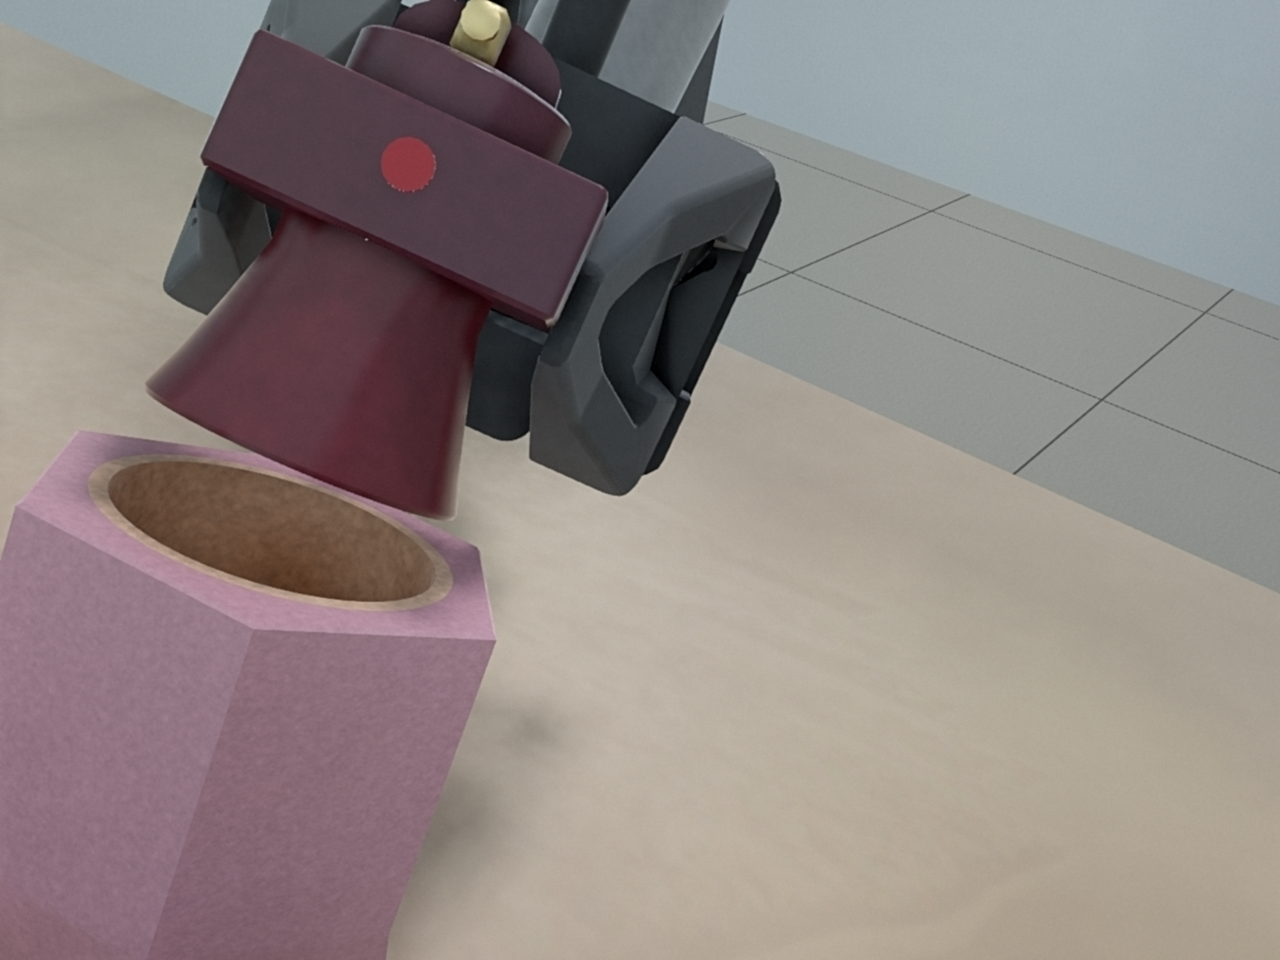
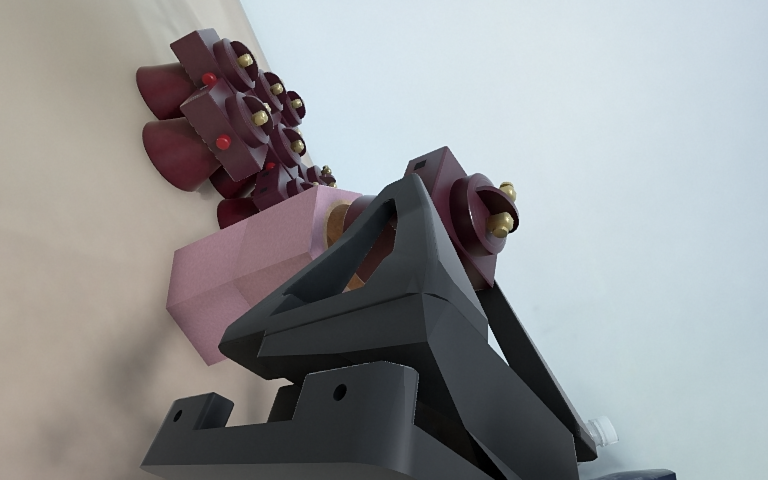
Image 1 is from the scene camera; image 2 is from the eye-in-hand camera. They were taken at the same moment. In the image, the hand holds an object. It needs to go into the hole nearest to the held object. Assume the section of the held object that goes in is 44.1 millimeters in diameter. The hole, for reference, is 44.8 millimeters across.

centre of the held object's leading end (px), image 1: (303, 453)
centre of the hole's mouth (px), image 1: (277, 527)
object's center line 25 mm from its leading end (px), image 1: (379, 283)
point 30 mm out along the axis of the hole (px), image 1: (344, 320)
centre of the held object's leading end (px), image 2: (377, 242)
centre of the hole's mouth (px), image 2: (358, 249)
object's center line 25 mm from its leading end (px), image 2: (423, 230)
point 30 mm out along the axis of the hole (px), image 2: (414, 230)
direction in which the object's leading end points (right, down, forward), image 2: [-0.76, 0.20, 0.62]
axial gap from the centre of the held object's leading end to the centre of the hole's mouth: 11.0 mm
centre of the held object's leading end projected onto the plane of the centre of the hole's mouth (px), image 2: (358, 249)
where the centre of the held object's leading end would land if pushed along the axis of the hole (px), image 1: (279, 528)

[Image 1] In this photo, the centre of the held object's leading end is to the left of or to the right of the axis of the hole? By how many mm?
0.2 mm right

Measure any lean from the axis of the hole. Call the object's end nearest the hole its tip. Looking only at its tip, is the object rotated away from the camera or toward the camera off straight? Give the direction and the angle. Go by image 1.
Toward the camera, 10°

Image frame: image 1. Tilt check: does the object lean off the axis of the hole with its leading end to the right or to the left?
left

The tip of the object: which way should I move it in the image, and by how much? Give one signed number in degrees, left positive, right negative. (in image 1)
-6°

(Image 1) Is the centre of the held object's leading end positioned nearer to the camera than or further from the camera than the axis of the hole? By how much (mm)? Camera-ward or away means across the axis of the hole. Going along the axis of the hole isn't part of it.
0.1 mm nearer

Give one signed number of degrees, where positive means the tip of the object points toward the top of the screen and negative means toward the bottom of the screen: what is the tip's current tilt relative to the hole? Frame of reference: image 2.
3

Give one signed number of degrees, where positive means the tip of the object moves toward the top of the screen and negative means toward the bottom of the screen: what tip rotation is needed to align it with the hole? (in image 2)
-3
